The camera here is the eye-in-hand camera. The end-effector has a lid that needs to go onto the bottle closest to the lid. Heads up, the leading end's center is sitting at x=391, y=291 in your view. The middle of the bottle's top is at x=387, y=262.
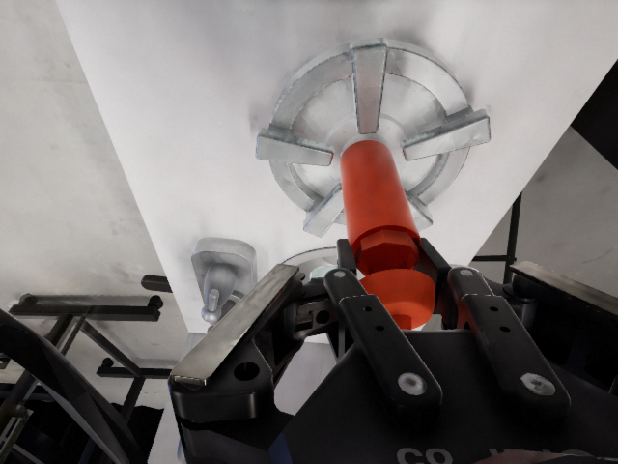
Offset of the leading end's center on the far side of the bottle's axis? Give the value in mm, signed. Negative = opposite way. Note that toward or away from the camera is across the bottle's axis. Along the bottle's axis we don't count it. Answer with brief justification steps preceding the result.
Leading end at x=391, y=291, bottle at x=387, y=262
Gap along the axis ≈ 15.6 mm
Pushed straight on, it lands at x=387, y=262
Its miss has a component of 0.4 px closer to the camera
Scale that way ≈ 1.32 px/mm
Offset = 0.4 / 1.32 = 0.3 mm
Final answer: -0.3
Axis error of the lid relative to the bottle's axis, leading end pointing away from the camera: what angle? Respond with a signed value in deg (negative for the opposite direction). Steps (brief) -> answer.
If it were straight, the lid would be seen about 57° from end-on
It's seen about 61° from end-on
Its back end leans 61 - 57 = 4° farther from the camera, so its leading end points closer to the camera
Final answer: -4
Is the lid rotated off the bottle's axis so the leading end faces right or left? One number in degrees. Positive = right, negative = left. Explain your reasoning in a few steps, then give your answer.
Leading end at x=391, y=291
10 mm back along its center line: x=395, y=312
If it were straight, that would be at x=394, y=311
The difference has a component of 0.3 px right
At about 2.49 px/mm, that's 0.3 / 2.49 = 0.1 mm
Its back end leans asin(0.1 / 10) = 1° that way, so its leading end points left
Final answer: -1
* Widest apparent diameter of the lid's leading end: 84 px
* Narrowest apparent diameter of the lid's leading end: 41 px
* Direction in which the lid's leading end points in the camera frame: [0.02, -0.77, 0.64]
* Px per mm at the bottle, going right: 2.2
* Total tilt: 4 degrees
